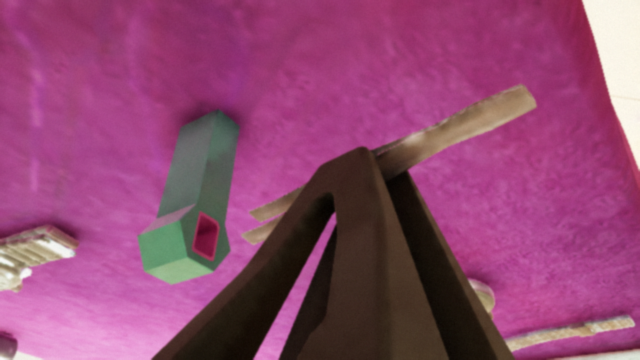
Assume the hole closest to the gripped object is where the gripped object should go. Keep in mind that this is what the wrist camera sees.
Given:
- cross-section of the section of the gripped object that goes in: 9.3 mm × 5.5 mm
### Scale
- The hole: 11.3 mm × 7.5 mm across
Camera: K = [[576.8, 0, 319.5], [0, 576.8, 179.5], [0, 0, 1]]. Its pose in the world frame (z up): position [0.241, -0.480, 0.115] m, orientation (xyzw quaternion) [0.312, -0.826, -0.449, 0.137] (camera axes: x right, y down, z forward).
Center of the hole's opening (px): (206, 236)
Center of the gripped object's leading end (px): (250, 228)
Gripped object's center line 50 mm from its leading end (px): (400, 154)
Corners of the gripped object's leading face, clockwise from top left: (247, 211), (259, 221), (252, 246), (239, 236)
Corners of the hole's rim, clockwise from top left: (200, 214), (218, 225), (212, 258), (193, 248)
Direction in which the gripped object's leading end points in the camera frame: [-0.76, 0.39, 0.52]
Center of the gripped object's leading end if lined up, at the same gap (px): (254, 219)
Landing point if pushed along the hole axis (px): (201, 244)

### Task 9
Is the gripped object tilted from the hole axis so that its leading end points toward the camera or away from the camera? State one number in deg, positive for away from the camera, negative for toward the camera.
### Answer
1

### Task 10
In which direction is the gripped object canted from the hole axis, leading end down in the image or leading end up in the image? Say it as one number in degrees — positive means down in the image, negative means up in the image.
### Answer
6

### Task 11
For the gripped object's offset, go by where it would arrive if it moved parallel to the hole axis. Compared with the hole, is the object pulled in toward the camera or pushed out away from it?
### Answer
Pulled in

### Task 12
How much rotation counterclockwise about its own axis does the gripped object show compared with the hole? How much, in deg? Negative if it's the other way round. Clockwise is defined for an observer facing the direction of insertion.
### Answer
-11

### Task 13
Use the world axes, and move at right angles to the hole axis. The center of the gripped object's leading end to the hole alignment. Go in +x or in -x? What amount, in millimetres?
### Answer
-x, 1.3 mm

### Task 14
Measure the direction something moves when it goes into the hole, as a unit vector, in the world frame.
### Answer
[0.25, 0.97, 0.00]

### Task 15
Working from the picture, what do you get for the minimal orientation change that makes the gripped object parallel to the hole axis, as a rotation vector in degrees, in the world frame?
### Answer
[-4, 1, -5]

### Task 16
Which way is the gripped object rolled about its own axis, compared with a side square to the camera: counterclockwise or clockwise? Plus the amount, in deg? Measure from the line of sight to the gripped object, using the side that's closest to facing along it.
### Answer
Counterclockwise, 36°

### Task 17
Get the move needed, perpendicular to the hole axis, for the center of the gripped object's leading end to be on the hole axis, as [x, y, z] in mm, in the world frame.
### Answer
[-1.3, 0.3, -3.4]
